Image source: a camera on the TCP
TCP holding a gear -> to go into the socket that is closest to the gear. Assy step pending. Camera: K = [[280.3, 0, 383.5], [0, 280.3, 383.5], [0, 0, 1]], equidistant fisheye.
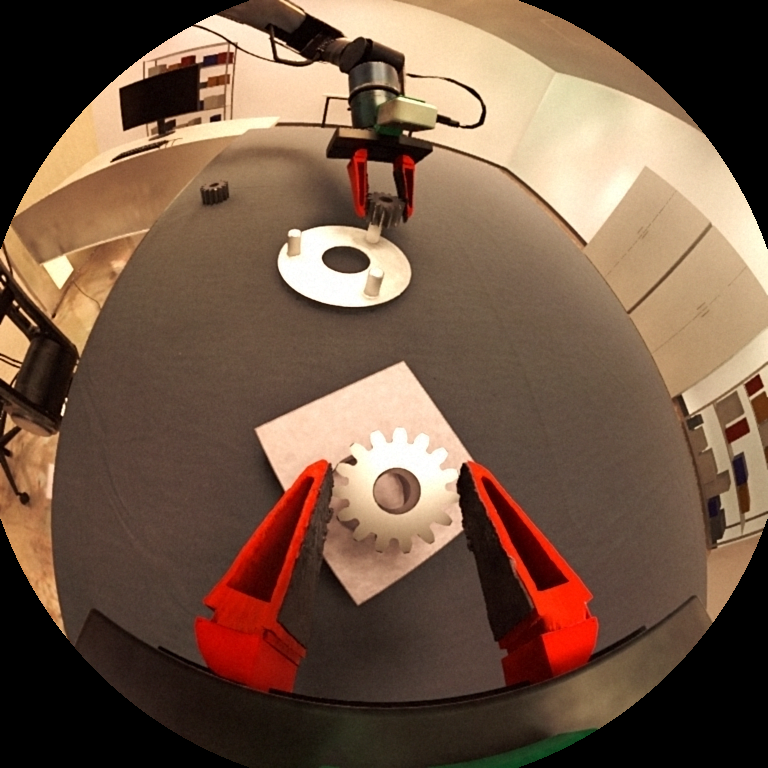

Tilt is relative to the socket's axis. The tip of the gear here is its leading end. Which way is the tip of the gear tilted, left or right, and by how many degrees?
Right, 11 degrees
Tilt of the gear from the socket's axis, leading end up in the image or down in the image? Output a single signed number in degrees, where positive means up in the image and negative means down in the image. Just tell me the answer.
7
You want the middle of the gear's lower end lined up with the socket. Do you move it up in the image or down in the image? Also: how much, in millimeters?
up, 3 mm
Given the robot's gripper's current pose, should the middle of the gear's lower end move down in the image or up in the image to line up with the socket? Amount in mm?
up, 3 mm
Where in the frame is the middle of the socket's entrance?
(370, 492)
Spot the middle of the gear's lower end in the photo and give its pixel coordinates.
(392, 490)
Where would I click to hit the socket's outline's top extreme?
(371, 450)
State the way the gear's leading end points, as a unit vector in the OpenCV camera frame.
[-0.03, 0.37, 0.93]
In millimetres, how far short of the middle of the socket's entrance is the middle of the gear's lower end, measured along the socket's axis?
Can't tell exactly when looking along the axis: probably 22 to 38 mm. A side view would help.
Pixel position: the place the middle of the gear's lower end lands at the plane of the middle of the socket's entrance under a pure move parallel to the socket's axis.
(376, 498)
